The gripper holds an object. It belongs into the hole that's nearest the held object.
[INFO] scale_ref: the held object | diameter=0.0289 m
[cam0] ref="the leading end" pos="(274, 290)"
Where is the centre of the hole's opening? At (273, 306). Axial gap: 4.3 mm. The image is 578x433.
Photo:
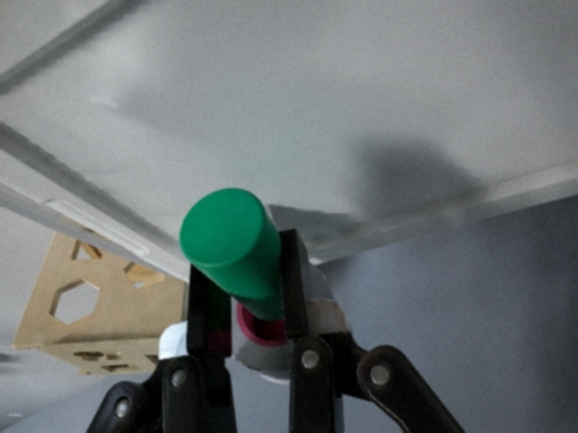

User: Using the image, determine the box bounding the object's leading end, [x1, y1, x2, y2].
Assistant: [245, 261, 305, 321]

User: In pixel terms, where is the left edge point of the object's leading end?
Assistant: (245, 292)

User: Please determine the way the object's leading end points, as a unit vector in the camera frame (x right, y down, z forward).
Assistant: [0.24, 0.51, 0.82]

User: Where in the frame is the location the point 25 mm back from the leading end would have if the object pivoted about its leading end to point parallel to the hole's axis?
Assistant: (261, 267)

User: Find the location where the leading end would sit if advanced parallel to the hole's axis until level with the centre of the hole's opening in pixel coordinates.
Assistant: (276, 293)

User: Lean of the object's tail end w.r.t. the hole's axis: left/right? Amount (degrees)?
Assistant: 3 degrees left

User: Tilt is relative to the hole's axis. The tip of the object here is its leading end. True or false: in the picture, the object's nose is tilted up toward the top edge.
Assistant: True

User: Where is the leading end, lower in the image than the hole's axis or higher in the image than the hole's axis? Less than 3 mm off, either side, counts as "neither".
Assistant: Higher

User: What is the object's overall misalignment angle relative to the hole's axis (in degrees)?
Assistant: 4

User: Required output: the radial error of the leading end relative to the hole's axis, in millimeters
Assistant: 6
